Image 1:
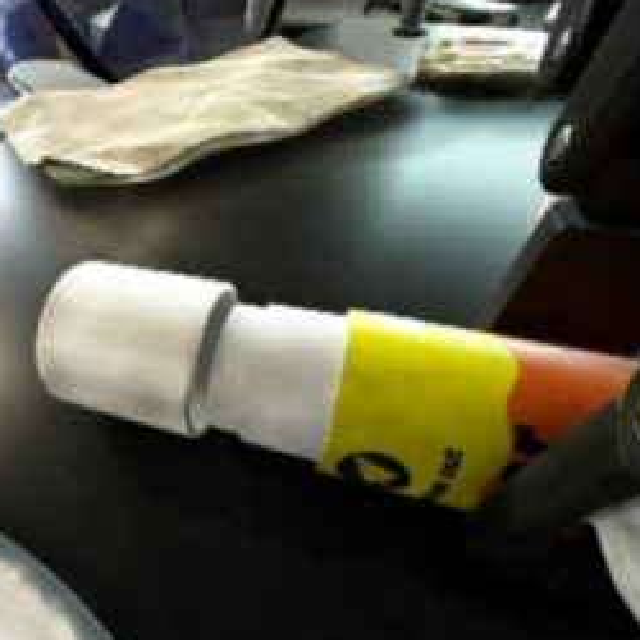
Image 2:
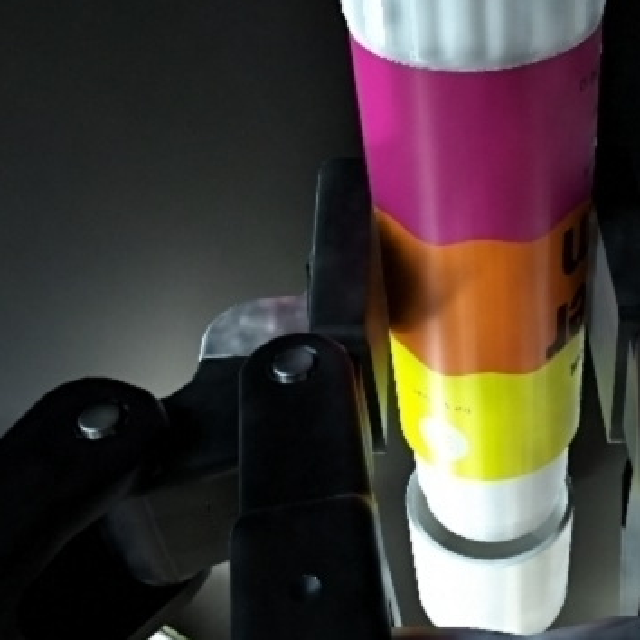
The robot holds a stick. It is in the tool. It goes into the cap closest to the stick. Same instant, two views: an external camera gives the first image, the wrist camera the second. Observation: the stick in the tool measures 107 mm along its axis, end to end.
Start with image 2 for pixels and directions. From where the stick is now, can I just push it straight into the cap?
Yes. It's lined up and straight, so slide it straight in.
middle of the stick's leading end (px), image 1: (224, 364)
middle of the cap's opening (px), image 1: (215, 360)
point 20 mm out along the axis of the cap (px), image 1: (319, 383)
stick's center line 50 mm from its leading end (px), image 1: (514, 428)
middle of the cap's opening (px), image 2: (489, 493)
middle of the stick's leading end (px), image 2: (492, 487)
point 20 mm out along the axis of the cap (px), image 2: (487, 420)
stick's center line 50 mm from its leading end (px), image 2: (484, 271)
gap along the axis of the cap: 2.0 mm
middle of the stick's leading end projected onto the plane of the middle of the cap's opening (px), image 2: (492, 494)
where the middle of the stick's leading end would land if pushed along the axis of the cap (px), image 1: (215, 362)

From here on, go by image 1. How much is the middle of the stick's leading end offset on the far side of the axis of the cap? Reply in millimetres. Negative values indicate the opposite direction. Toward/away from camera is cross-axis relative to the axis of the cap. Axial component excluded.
-0.4

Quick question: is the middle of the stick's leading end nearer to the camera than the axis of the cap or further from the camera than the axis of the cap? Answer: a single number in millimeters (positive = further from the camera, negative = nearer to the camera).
-0.4
